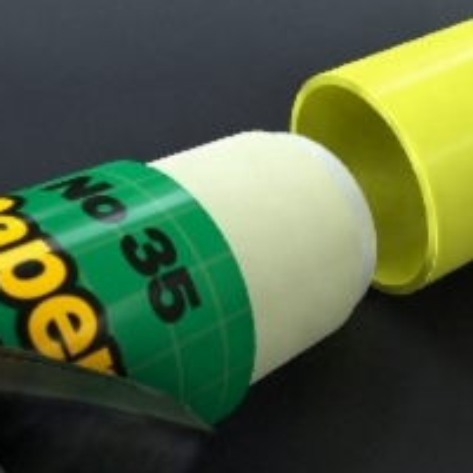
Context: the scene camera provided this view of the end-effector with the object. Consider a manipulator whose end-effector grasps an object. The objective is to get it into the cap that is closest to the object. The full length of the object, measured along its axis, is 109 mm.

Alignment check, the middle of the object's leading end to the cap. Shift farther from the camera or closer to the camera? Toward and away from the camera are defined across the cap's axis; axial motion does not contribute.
closer

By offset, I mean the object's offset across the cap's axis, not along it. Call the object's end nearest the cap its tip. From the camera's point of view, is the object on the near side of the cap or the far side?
The far side.

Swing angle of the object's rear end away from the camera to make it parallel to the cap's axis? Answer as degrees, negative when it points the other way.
+20

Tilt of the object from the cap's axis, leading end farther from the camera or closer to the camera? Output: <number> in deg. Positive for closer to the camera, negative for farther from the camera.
-20

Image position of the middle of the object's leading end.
(298, 226)

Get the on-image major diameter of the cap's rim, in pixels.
213 px

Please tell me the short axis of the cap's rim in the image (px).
107 px

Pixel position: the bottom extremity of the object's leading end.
(339, 315)

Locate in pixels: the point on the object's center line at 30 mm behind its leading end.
(113, 314)

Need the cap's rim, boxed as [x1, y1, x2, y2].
[296, 84, 427, 284]

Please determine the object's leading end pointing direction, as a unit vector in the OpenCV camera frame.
[0.64, -0.27, 0.72]

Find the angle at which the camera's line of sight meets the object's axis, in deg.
45°

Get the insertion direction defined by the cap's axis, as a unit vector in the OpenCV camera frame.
[0.83, -0.36, 0.43]

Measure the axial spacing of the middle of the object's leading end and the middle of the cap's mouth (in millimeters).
8.6 mm

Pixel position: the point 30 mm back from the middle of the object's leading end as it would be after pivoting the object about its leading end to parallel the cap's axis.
(79, 326)
